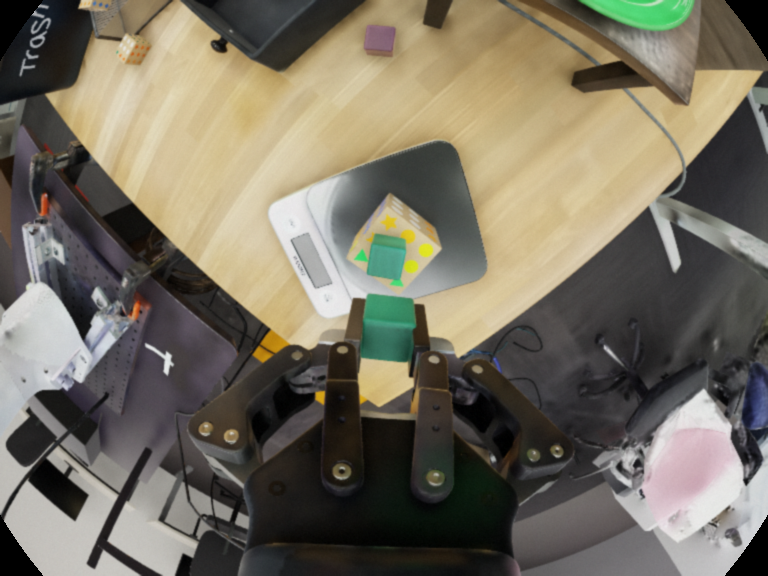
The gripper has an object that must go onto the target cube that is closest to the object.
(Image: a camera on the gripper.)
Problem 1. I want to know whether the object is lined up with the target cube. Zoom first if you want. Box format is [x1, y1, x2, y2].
[320, 210, 480, 370]
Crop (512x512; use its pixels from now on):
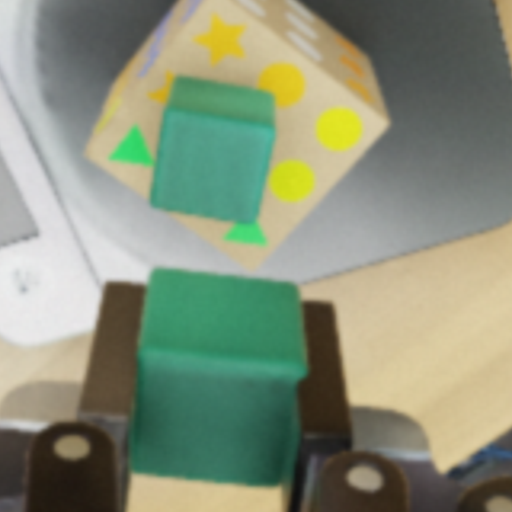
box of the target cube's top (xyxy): [148, 108, 277, 228]
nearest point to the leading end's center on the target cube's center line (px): (194, 311)
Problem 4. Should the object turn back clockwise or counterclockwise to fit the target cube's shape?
clockwise
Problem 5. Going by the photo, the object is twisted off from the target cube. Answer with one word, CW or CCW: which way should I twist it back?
CW
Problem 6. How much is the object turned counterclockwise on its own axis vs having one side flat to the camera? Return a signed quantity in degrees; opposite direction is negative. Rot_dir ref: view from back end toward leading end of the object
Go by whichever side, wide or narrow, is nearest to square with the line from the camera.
-6
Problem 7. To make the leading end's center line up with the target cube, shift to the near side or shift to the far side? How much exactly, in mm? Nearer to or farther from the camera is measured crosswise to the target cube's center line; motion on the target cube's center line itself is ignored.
near side, 3.8 mm
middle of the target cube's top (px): (211, 170)
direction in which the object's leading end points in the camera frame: [0.03, -0.50, 0.86]
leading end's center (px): (216, 332)
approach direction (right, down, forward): [0.05, -0.48, 0.88]
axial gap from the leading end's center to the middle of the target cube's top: 59.5 mm
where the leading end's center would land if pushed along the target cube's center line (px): (228, 187)
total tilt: 2°
